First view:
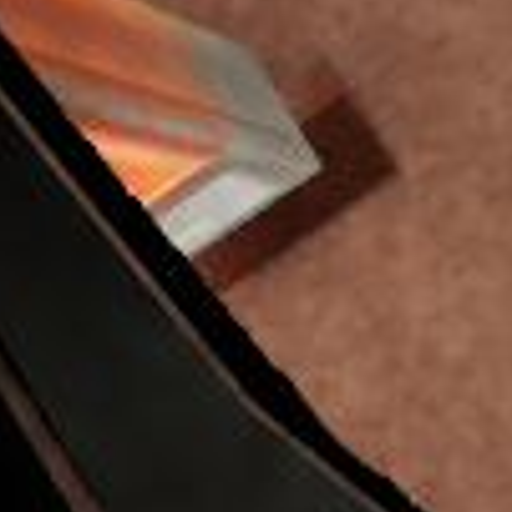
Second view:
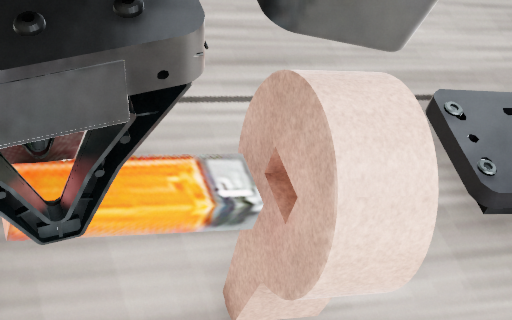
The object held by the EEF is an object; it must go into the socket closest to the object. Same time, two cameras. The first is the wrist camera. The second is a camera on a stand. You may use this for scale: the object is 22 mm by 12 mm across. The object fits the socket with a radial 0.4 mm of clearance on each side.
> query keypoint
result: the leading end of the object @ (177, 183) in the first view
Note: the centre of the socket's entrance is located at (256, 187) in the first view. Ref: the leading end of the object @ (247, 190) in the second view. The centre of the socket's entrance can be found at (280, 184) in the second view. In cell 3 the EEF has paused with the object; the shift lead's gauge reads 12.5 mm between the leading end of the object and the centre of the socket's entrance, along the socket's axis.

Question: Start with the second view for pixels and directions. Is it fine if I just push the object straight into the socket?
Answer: No. Shift the object 1.6 mm toward the top of the picture and 1.4 mm to the far side. Then slide it straight in.
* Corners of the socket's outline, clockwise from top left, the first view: (121, 199), (325, 53), (400, 170), (185, 317)
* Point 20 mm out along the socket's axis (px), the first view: (160, 157)
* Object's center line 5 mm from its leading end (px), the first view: (150, 177)
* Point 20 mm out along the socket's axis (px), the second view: (223, 186)
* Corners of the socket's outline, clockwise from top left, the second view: (275, 146), (297, 197), (285, 224), (264, 173)
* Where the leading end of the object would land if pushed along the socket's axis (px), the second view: (282, 189)
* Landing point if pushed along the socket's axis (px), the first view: (236, 200)
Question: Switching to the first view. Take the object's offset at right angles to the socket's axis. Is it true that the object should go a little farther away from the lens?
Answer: No
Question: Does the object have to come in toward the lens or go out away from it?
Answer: in
